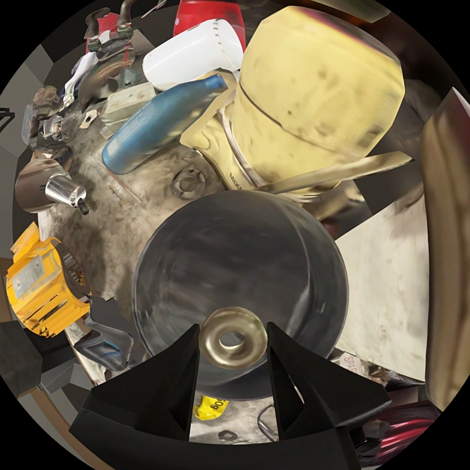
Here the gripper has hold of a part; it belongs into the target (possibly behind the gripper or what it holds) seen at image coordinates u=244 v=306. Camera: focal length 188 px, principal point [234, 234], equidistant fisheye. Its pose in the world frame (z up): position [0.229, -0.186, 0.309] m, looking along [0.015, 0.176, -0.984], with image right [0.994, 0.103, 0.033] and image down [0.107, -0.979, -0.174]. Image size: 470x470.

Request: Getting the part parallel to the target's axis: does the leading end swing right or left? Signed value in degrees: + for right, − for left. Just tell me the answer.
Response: -2.2
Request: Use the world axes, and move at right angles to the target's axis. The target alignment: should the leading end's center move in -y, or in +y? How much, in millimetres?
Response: +y, 18.5 mm
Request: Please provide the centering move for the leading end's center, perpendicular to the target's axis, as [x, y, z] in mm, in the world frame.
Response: [6.1, 18.5, 0.0]
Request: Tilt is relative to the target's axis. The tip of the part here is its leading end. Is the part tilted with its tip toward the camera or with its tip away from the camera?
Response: It's tilted 7.1° with its tip toward the camera.
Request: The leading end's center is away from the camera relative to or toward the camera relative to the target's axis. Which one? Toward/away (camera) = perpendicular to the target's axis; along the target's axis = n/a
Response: away
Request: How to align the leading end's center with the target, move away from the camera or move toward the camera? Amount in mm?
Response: toward, 16.0 mm
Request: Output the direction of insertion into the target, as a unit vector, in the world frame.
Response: [0.00, 0.00, -1.00]
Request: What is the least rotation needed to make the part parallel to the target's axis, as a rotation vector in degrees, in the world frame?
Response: [-7, 0, 0]
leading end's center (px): [232, 335]
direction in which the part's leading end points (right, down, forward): [-0.02, 0.05, 1.00]
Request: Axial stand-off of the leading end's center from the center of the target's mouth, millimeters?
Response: Unclear from nearly end-on: roughly 1 to 14 mm. A side view would settle it.
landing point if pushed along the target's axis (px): [232, 332]
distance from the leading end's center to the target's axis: 19.5 mm
